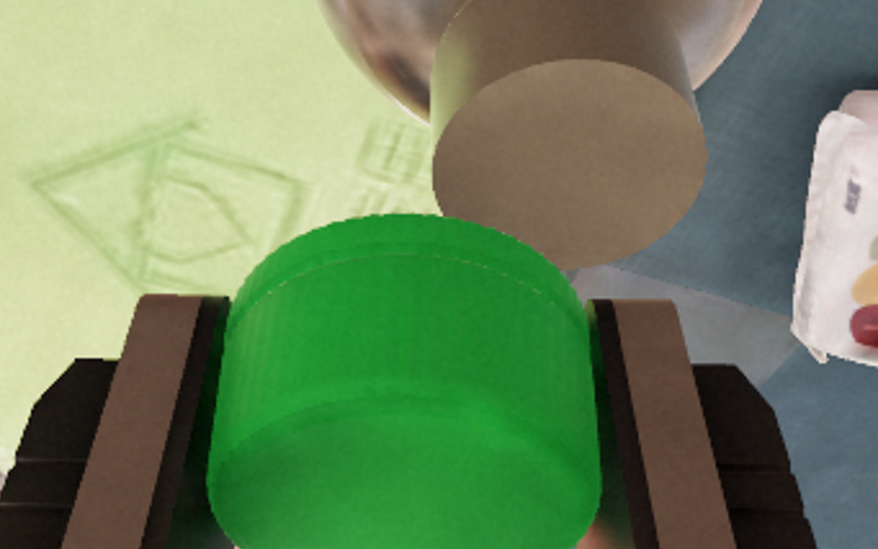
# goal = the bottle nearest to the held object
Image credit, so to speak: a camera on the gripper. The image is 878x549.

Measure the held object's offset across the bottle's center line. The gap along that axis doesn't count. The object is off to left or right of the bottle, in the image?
Left
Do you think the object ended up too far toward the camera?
No
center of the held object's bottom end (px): [409, 339]
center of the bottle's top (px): [568, 174]
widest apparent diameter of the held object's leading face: 361 px
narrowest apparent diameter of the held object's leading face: 235 px
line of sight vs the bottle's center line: 41°
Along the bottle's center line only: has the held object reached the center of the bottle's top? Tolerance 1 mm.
no
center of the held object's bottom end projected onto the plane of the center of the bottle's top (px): [411, 205]
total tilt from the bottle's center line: 0°
